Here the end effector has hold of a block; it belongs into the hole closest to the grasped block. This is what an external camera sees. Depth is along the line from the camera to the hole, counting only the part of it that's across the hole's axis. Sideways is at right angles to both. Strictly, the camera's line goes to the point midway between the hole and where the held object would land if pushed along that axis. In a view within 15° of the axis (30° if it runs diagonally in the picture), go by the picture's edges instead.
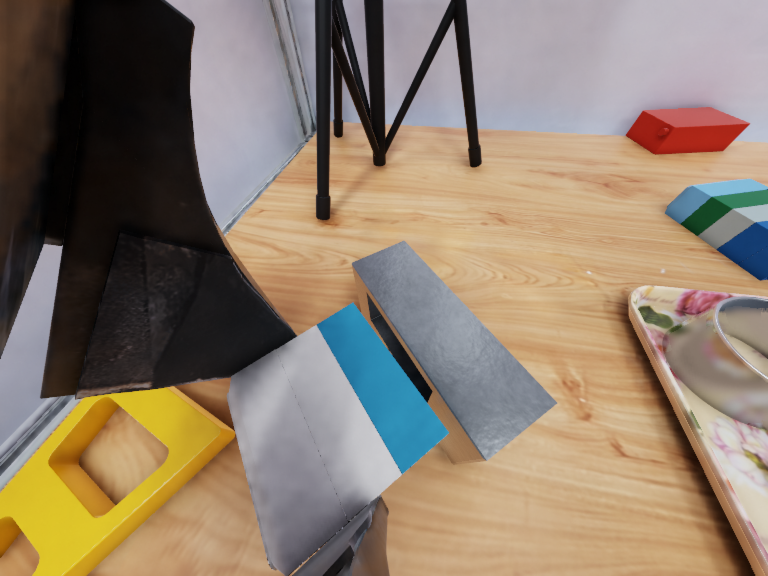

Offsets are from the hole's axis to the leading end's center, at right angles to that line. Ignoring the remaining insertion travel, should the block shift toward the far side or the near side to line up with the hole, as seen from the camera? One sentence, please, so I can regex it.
It should shift toward the far side.

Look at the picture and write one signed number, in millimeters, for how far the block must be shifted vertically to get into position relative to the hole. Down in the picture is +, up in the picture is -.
-8.8 mm

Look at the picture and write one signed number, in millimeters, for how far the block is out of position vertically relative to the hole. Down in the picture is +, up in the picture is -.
+8.8 mm

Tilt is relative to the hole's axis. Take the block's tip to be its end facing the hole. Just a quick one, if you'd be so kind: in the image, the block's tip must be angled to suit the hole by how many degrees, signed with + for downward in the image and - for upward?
+5°

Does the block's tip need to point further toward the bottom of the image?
Yes

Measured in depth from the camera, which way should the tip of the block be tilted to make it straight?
Away from the camera

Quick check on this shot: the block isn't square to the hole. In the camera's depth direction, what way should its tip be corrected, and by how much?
Away from the camera, 3°
